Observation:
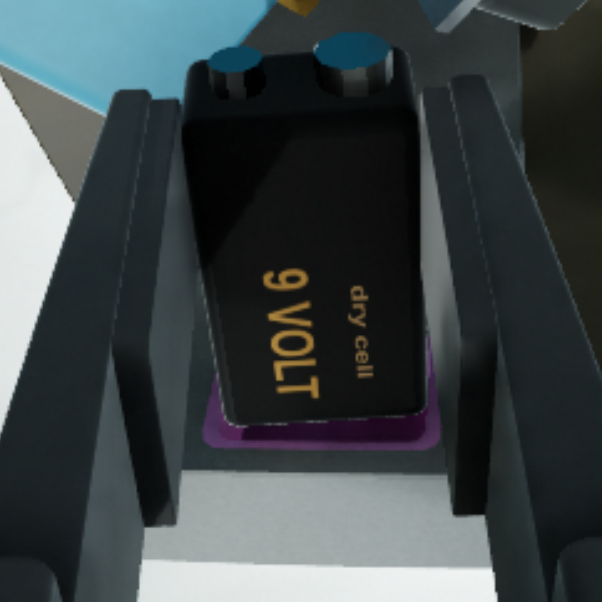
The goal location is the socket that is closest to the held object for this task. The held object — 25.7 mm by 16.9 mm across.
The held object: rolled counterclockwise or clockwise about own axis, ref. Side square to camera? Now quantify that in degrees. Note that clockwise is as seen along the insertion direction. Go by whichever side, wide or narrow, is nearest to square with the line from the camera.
Clockwise, 3°

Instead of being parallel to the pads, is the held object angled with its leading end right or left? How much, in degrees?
Right, 2°

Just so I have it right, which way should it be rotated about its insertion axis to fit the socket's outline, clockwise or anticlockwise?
Clockwise

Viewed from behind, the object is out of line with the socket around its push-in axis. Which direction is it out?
Counterclockwise

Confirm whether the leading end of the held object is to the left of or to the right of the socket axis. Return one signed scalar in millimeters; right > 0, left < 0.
0

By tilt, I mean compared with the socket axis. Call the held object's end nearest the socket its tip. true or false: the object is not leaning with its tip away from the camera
true

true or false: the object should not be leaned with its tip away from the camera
false

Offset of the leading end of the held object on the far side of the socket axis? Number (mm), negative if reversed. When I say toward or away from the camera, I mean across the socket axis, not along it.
0

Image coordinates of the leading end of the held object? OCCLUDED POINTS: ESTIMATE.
(325, 382)

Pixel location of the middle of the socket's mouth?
(325, 390)

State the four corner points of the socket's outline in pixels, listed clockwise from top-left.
(235, 341), (431, 341), (424, 442), (215, 440)

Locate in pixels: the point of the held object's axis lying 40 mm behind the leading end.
(299, 117)

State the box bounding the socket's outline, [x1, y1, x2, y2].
[215, 341, 431, 442]

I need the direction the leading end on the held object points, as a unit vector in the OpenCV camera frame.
[0.09, 0.78, 0.62]

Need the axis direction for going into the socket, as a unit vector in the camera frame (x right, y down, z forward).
[0.12, 0.74, 0.66]

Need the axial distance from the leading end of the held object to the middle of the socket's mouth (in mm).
2 mm

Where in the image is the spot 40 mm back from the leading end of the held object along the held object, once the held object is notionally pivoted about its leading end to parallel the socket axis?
(288, 128)

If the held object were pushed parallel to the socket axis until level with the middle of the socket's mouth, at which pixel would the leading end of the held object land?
(326, 390)

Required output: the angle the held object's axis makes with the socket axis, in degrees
3°
